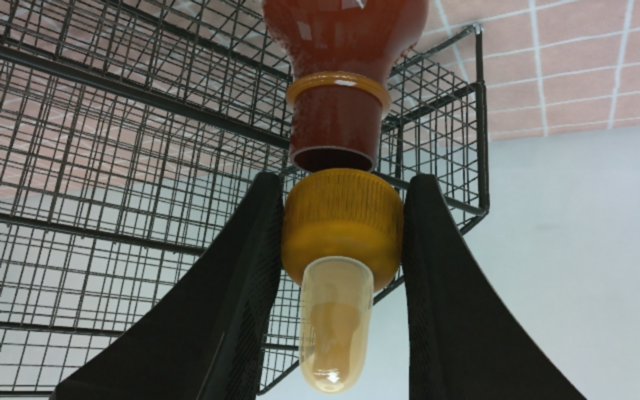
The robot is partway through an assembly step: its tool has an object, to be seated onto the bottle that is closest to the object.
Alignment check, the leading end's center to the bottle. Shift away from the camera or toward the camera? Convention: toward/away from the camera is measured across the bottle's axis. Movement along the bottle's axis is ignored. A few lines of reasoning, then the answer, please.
Leading end at [343, 210], bottle at [332, 163]
Gap along the axis ≈ 11.8 mm
Pushed straight on, it lands at [346, 170]
Its miss has a component of 5.7 px away from the camera
Scale that way ≈ 1.23 px/mm
Offset = 5.7 / 1.23 = 4.6 mm
Final answer: toward

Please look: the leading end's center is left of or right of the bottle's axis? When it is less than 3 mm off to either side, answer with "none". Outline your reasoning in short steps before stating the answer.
Leading end at [343, 210], bottle at [332, 163]
Gap along the axis ≈ 11.8 mm
Pushed straight on, it lands at [346, 170]
Its miss has a component of 14.4 px right
Scale that way ≈ 3.59 px/mm
Offset = 14.4 / 3.59 = 4.0 mm
Final answer: right

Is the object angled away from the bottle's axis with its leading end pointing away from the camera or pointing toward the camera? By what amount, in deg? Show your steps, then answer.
If it were straight, the object would be seen about 75° from end-on
It's seen about 48° from end-on
Its tail end leans 75 - 48 = 27° toward the camera, so its leading end points away from the camera
Final answer: away, 27 degrees
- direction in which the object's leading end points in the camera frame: [0.09, -0.72, 0.69]
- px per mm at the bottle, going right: 3.7
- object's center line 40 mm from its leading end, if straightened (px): [332, 363]
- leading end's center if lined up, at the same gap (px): [329, 205]
